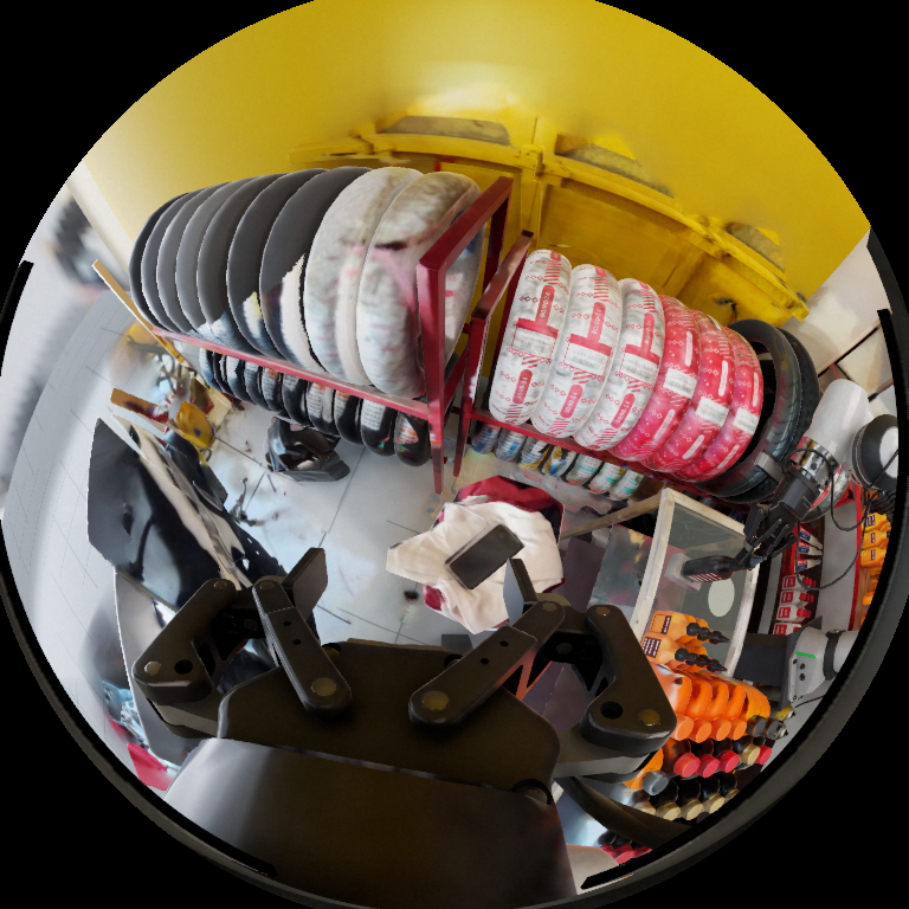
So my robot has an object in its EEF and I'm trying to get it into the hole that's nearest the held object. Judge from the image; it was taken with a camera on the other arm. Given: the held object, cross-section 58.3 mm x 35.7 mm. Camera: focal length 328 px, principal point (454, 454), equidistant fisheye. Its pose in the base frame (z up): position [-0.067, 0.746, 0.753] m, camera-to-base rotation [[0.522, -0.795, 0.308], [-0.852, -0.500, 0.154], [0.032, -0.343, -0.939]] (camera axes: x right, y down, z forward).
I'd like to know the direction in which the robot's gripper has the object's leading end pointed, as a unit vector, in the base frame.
[-0.04, -0.01, -1.00]

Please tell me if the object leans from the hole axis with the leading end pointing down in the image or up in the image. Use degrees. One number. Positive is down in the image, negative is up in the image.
2

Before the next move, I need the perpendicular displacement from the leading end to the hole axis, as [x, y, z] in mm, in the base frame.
[-0.2, 0.2, 0.0]

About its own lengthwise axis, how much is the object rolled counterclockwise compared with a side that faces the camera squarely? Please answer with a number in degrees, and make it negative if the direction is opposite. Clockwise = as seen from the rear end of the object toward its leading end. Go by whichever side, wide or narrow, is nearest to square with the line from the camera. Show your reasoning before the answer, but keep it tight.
Across its leading end, its midline runs from (689, 579) to (693, 564)
Square to the camera, that would run from (692, 579) to (691, 564)
So it's rolled about 27° clockwise
Answer: -27

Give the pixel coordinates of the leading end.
(691, 571)

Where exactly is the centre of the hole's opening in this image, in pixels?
(690, 572)

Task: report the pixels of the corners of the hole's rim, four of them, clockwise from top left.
(684, 558), (701, 569), (696, 585), (679, 574)

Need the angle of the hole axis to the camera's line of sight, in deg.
42

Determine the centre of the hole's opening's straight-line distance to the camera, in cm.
75.7 cm

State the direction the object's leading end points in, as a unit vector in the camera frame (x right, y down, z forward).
[-0.05, 0.38, 0.92]

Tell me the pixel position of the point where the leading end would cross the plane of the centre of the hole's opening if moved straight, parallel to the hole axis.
(690, 572)
